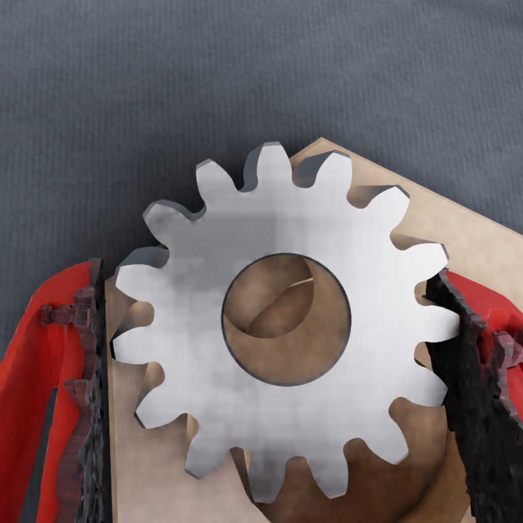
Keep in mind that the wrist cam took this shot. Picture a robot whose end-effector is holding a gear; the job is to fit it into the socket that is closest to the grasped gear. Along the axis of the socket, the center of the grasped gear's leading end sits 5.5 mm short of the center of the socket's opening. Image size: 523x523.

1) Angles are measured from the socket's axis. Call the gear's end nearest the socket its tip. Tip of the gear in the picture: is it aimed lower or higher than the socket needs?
higher
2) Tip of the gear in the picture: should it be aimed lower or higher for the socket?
lower
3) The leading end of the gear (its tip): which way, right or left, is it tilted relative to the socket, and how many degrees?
Right, 6°
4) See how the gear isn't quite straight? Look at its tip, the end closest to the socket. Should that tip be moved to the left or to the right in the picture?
Left
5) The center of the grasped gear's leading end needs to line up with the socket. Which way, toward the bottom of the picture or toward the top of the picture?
Down
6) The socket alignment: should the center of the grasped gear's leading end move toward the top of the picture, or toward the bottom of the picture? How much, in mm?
18 mm down
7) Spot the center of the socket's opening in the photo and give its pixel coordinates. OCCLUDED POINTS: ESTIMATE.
(359, 409)
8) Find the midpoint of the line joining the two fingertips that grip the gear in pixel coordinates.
(271, 287)
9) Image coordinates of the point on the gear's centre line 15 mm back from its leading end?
(276, 304)
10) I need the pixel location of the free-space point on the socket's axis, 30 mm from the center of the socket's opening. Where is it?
(442, 428)
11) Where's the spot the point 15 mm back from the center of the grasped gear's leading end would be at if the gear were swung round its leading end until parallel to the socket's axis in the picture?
(287, 278)
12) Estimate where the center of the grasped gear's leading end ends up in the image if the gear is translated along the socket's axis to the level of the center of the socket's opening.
(258, 291)
